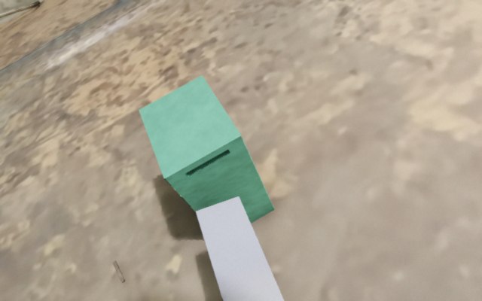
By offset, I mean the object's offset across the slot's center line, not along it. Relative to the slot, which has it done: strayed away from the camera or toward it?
away
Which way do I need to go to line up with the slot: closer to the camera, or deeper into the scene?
Closer to the camera.
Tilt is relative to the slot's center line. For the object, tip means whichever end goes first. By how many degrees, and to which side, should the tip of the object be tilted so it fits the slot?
4° to the left
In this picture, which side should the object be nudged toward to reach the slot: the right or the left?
It should be nudged toward the right.
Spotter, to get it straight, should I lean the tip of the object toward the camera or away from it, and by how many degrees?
Toward the camera, 2°
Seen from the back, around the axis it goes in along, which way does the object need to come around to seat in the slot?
Counterclockwise
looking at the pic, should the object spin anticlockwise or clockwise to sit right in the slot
anticlockwise
